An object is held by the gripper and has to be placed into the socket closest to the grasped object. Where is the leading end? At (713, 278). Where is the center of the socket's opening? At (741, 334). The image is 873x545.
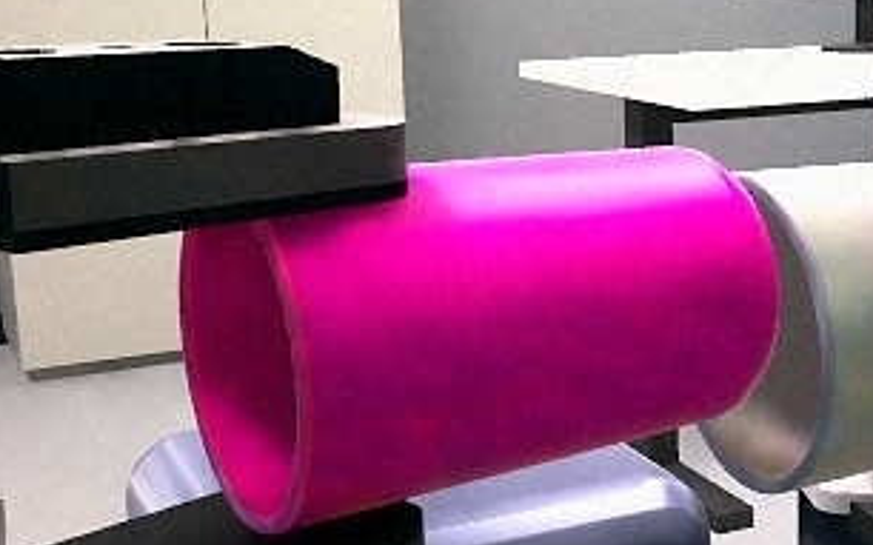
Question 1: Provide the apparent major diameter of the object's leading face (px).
249
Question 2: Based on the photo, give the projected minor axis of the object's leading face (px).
141
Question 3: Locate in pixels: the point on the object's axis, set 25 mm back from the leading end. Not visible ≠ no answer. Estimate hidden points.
(510, 311)
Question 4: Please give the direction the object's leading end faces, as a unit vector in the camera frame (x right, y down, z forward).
[0.81, -0.12, 0.57]
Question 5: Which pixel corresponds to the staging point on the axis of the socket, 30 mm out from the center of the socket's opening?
(485, 375)
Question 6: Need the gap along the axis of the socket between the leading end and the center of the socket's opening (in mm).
3.2
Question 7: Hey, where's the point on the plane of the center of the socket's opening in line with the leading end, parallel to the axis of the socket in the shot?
(738, 275)
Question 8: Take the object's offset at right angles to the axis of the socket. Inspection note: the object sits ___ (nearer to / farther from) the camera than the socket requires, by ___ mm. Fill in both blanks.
Nearer to, 1.4 mm
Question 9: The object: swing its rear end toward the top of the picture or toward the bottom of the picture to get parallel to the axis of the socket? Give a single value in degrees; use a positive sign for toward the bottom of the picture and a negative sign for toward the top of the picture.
-1.2
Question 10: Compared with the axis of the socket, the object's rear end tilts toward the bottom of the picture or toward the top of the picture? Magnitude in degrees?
1.2 degrees down
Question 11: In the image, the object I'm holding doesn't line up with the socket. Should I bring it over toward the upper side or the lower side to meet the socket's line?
lower
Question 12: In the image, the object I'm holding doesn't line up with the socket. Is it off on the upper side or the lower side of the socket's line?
upper
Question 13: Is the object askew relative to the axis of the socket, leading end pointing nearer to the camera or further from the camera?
further
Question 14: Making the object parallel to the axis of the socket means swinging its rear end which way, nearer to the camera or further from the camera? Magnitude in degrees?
6.6 degrees further
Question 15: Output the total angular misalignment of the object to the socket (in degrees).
6.7
